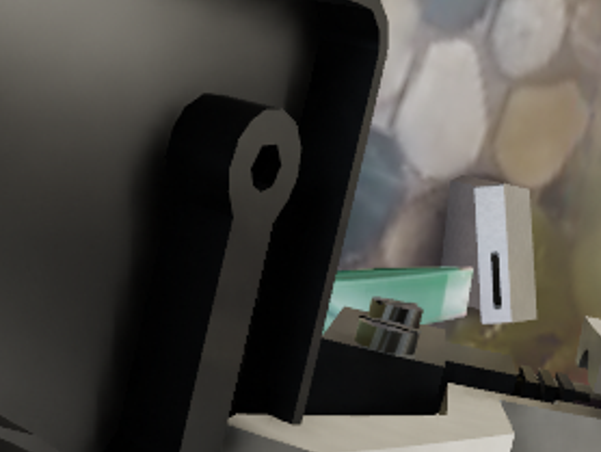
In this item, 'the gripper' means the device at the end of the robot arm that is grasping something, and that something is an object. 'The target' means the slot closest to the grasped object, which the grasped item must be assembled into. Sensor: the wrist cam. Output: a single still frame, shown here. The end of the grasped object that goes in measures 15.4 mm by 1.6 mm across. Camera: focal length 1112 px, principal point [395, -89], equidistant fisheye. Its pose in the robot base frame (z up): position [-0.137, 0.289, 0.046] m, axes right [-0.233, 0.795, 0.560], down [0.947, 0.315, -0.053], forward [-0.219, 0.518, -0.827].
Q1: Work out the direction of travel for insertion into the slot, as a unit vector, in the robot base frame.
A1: [0.00, 0.85, -0.52]
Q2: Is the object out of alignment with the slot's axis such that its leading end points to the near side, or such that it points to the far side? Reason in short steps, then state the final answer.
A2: Leading end at [467, 291]
50 mm back along its center line: [389, 298]
If it were straight, that would be at [401, 294]
The difference has a component of 13.2 px to the far side
At about 3.66 px/mm, that's 13.2 / 3.66 = 3.6 mm
Its rear end leans asin(3.6 / 50) = 4° that way, so its leading end points to the near side
Answer: near side
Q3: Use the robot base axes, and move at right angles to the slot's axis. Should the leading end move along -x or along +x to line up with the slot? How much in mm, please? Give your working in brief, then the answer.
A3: Move toward the bottom of the picture ≈ -3.1 mm, along [0.96, 0.15, 0.24]
Move to the far side ≈ 0.7 mm, along [0.28, -0.50, -0.82]
x: -3.1 × 0.96 + 0.7 × 0.28 = -2.8 mm
Answer: 2.8 mm -x
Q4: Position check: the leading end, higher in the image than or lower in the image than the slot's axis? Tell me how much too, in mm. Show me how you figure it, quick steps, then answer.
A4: Leading end at [467, 291], slot at [496, 280]
Gap along the axis ≈ 30.1 mm
Pushed straight in, it lands at [498, 289]
Its miss has a component of 9.4 px toward the bottom of the picture
Scale that way ≈ 3.09 px/mm
Offset = 9.4 / 3.09 = 3.0 mm
Answer: 3.0 mm lower
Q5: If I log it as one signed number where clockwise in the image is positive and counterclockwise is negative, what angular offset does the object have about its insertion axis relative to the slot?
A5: 14°
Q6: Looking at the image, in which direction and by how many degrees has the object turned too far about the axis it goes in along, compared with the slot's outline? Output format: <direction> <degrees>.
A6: clockwise 14
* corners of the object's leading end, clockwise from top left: [469, 266], [474, 267], [465, 316], [460, 315]
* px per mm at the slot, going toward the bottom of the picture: 3.1
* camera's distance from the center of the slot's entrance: 36.1 cm
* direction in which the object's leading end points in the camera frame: [0.45, 0.27, 0.85]
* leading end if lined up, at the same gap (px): [464, 281]
